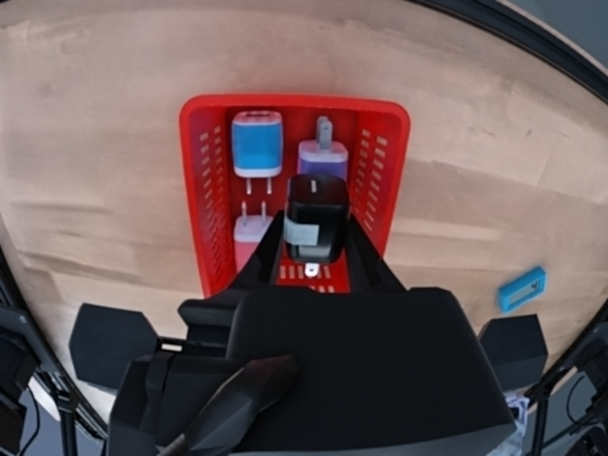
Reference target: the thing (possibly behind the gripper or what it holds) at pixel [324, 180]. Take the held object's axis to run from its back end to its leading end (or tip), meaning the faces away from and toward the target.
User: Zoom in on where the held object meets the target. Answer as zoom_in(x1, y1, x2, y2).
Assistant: zoom_in(240, 130, 370, 260)
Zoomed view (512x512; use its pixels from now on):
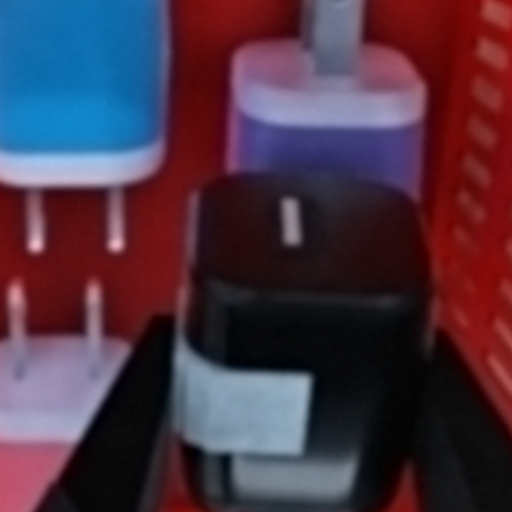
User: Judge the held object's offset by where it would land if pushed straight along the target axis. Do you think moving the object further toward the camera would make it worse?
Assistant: No
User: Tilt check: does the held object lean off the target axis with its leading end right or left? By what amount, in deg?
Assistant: Right, 5 degrees
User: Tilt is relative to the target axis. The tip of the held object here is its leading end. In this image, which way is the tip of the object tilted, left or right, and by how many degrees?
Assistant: Right, 5 degrees
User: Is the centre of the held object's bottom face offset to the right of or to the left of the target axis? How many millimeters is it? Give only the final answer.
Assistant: Left, 8.4 mm
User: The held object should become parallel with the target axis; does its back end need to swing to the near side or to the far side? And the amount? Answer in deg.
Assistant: Near side, 4 degrees
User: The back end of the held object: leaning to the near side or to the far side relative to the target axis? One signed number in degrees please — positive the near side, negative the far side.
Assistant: -4
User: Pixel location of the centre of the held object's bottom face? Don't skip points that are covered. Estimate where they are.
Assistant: (294, 282)
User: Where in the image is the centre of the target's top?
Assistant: (332, 199)
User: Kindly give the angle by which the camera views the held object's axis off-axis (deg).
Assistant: 33 degrees
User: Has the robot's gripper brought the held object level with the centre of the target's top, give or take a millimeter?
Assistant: No
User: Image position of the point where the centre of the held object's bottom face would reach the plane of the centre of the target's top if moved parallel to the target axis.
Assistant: (290, 262)
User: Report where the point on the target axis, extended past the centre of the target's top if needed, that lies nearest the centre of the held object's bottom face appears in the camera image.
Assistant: (339, 218)
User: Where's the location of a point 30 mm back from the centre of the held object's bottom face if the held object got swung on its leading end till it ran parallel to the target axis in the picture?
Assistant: (319, 395)
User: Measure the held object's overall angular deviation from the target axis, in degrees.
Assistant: 6 degrees
